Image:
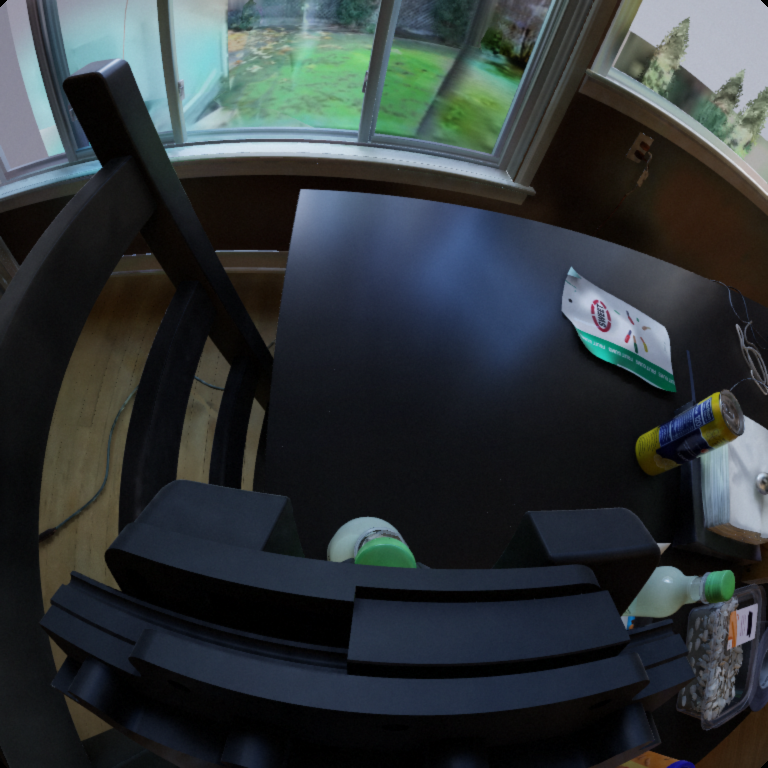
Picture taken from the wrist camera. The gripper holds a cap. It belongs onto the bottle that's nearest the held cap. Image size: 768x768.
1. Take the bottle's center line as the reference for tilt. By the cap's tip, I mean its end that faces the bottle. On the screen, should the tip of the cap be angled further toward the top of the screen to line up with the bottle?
No
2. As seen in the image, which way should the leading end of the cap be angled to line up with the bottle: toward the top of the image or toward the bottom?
bottom
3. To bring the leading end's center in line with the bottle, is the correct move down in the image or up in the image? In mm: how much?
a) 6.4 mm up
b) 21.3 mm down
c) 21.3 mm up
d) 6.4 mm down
a
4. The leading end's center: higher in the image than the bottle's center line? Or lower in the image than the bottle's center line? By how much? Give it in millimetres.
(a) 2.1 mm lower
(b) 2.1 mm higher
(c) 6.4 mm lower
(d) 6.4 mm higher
c
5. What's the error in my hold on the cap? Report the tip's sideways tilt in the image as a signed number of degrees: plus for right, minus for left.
9°
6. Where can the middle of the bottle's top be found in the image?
[387, 551]
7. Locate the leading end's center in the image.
[384, 565]
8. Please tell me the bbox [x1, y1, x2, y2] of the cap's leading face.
[354, 537, 414, 593]
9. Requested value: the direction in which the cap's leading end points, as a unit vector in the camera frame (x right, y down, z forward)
[-0.01, 0.29, 0.96]
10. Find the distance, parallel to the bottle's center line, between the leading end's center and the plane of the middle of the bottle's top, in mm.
Unclear from nearly end-on: roughly 5 to 23 mm. A side view would help.
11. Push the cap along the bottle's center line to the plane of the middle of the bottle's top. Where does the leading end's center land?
[381, 565]
